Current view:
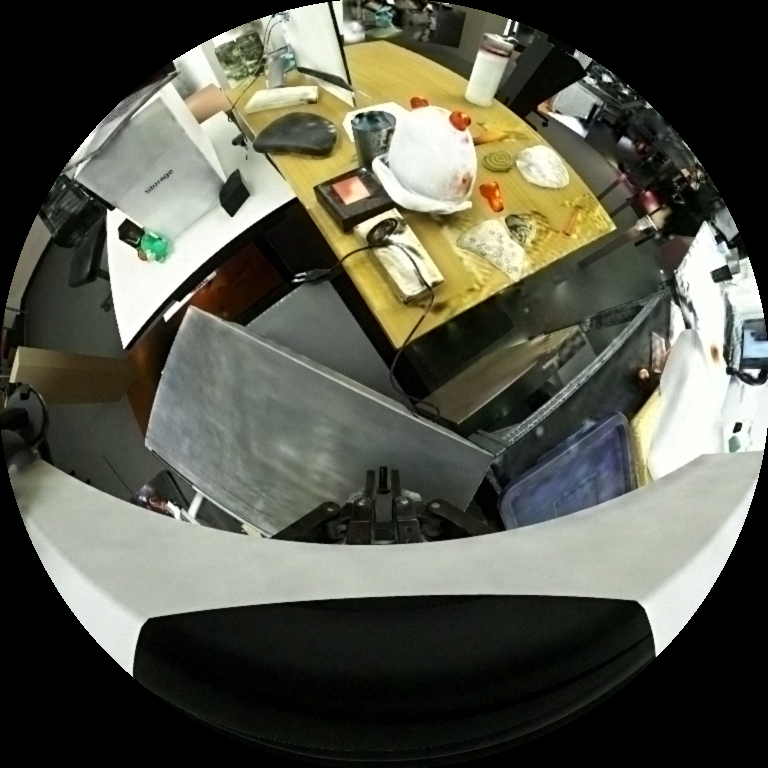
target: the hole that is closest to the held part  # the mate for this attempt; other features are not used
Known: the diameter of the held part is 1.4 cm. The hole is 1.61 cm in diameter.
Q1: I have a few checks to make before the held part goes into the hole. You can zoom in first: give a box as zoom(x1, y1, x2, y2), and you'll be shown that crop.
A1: zoom(320, 450, 420, 550)
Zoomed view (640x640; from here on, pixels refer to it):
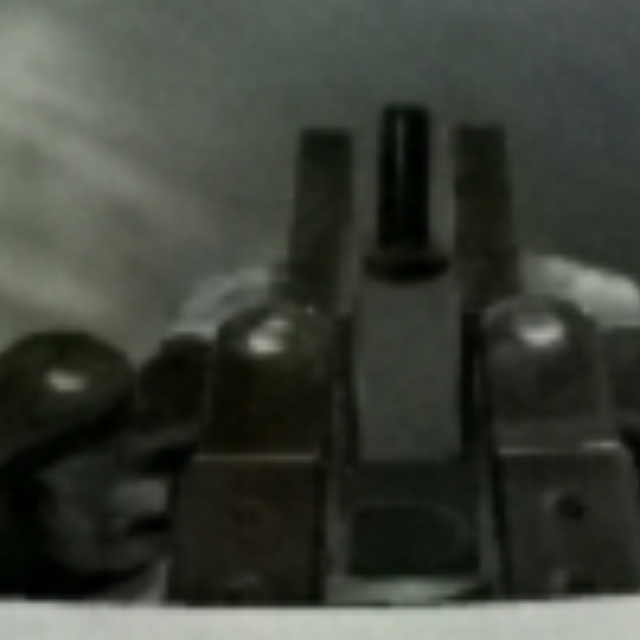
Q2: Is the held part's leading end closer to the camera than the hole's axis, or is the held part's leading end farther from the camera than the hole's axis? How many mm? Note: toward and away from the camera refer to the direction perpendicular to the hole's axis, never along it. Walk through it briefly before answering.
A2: Leading end at [401, 280], hole at [398, 534]
Gap along the axis ≈ 34.4 mm
Pushed straight in, it lands at [397, 522]
Its miss has a component of 11.6 px farther from the camera
Scale that way ≈ 3.93 px/mm
Offset = 11.6 / 3.93 = 3.0 mm
Answer: Farther, 3.0 mm
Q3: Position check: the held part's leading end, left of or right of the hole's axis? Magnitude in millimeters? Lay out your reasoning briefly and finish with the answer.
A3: Leading end at [401, 280], hole at [398, 534]
Gap along the axis ≈ 34.4 mm
Pushed straight in, it lands at [397, 522]
Its miss has a component of 0.2 px left
Scale that way ≈ 8.06 px/mm
Offset = 0.2 / 8.06 = 0.0 mm
Answer: 0.0 mm
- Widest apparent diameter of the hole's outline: 130 px
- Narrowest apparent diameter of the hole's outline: 64 px
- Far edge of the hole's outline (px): [398, 502]
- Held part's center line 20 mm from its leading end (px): [405, 119]
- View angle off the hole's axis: 59 degrees
